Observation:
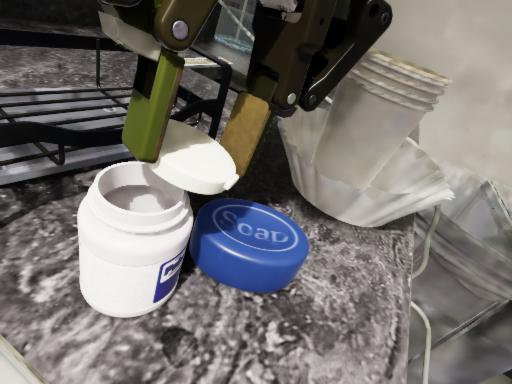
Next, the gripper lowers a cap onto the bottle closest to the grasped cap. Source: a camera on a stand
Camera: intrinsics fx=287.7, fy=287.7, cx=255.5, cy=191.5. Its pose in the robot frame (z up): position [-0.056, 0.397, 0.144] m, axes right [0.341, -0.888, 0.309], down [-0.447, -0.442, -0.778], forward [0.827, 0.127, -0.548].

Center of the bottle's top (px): (143, 185)
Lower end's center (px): (185, 161)

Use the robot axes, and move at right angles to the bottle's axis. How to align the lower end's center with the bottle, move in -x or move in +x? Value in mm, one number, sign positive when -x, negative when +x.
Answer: 14

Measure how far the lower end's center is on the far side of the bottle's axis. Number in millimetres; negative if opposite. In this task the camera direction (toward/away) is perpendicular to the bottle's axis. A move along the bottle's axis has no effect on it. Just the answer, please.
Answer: 7

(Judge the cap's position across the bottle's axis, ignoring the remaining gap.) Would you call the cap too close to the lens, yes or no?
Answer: No
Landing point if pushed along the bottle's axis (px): (181, 181)
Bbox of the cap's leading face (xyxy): [135, 131, 228, 195]
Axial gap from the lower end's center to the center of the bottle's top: 11 mm

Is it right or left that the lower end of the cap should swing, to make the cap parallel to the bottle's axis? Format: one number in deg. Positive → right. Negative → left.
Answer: 15

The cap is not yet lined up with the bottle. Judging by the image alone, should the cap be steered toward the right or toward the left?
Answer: Toward the left
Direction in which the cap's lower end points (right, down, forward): [-0.53, 0.73, 0.44]

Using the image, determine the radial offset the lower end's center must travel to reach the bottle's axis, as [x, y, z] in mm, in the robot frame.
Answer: [-14.2, 9.6, 0.0]
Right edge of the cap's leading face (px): (228, 179)

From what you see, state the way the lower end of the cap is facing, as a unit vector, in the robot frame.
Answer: [-0.14, 0.21, -0.97]
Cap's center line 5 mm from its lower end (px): (190, 152)
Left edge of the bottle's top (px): (94, 178)
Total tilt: 15°
